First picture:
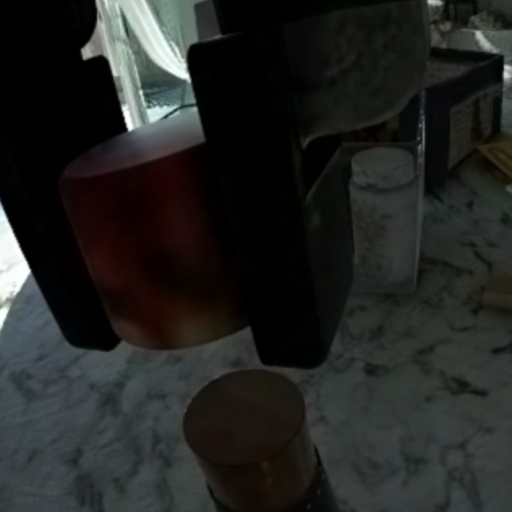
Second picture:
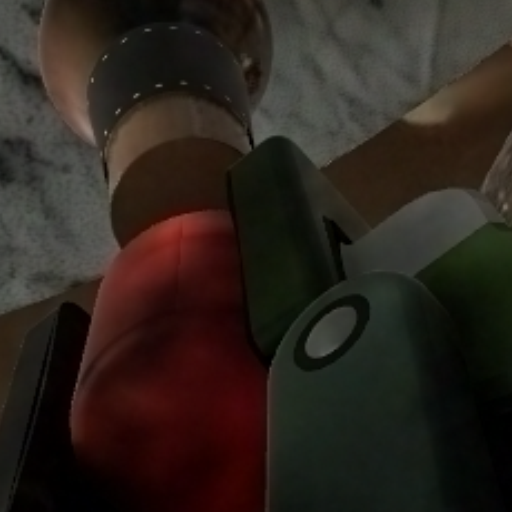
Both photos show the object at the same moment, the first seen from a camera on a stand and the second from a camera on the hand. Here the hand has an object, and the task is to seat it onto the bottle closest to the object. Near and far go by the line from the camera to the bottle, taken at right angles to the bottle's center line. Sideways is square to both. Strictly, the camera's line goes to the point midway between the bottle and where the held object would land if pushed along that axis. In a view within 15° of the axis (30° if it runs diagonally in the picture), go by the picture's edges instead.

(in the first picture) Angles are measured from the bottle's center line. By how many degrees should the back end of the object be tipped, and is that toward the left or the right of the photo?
2°, toward the right.
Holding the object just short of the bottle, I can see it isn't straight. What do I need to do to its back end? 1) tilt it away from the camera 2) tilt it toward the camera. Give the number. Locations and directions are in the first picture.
2
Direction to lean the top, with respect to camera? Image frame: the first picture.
Toward the camera.
